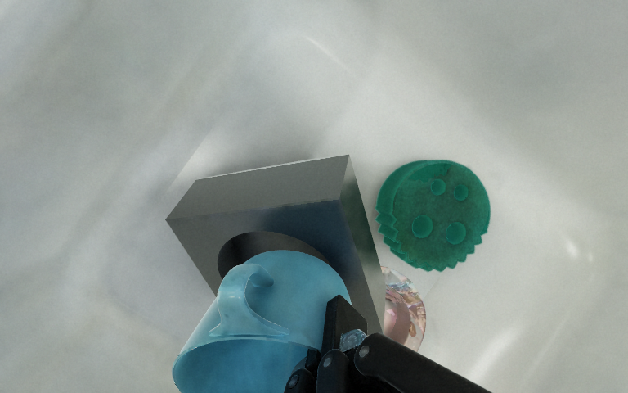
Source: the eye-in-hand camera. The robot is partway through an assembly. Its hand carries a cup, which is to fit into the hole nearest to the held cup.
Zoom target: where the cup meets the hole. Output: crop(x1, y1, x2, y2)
crop(140, 73, 460, 393)
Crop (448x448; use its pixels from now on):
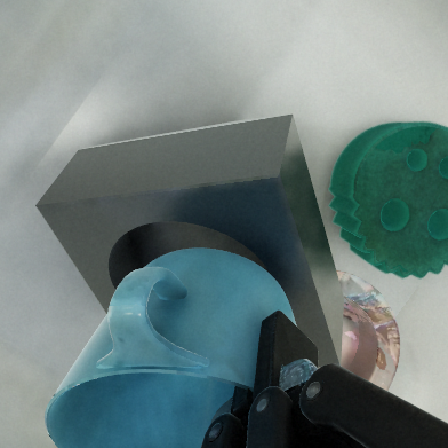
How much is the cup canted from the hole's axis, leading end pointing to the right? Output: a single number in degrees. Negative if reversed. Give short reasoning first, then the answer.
Leading end at x=212, y=296
50 mm back along its center line: x=191, y=406
If it were straight, that would be at x=180, y=403
The difference has a component of 12.2 px to the right
At about 2.73 px/mm, that's 12.2 / 2.73 = 4.5 mm
Its tail end leans asin(4.5 / 50) = 5° that way, so its leading end points to the left
Answer: -5
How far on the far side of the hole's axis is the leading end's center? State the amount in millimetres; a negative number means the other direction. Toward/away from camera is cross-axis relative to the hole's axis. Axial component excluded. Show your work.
Leading end at x=212, y=296, hole at x=191, y=286
Gap along the axis ≈ 10.6 mm
Pushed straight in, it lands at x=217, y=278
Its miss has a component of 15.8 px nearer to the camera
Scale that way ≈ 1.39 px/mm
Offset = 15.8 / 1.39 = 11.4 mm
Answer: -11.4
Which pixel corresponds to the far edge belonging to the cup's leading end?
x=198, y=337
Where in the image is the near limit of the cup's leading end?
x=228, y=248
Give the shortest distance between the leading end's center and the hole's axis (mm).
15.2 mm
